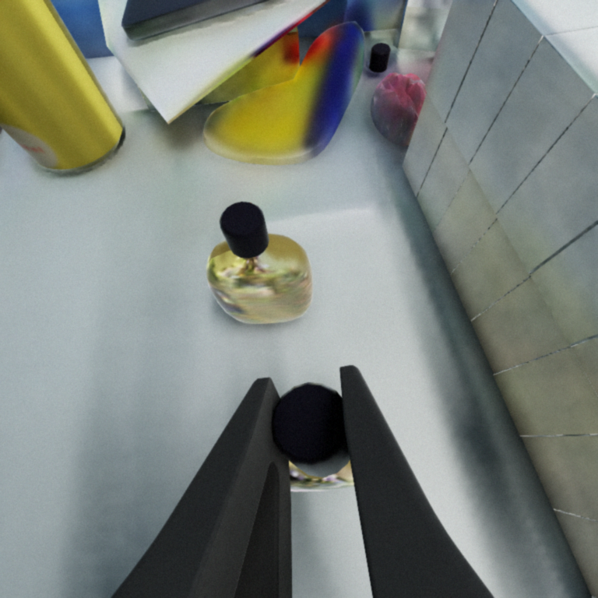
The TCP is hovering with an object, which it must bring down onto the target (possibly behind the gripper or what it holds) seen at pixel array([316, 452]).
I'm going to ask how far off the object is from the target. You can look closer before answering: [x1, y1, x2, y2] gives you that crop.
[240, 360, 400, 520]
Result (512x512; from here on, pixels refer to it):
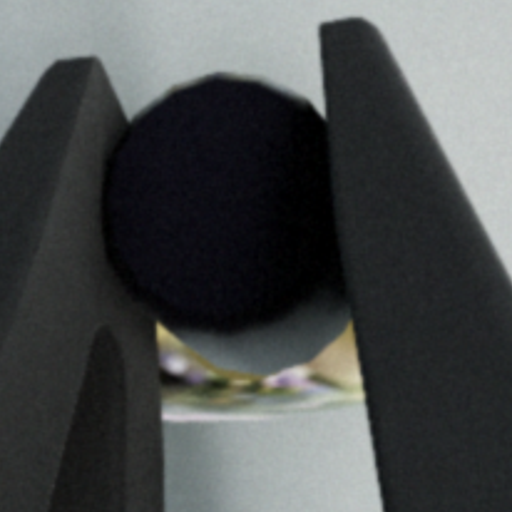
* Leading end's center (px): (258, 250)
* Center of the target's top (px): (244, 294)
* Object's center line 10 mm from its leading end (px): (231, 209)
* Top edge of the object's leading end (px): (258, 139)
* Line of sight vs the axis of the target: 1°
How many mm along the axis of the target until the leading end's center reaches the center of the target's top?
Hard to tell from nearly end-on: roughly 3 to 14 mm. A side view would settle it.
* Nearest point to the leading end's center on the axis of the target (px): (244, 298)
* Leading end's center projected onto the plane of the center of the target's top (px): (256, 252)
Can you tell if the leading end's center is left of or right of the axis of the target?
Right
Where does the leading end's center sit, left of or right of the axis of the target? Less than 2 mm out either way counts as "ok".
ok
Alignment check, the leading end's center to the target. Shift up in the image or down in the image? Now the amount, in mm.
Down, 3 mm
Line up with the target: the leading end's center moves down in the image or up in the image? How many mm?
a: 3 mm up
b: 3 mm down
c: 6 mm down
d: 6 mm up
b
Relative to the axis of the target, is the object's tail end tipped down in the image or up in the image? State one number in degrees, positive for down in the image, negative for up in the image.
-13
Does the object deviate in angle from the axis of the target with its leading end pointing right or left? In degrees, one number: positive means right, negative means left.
10
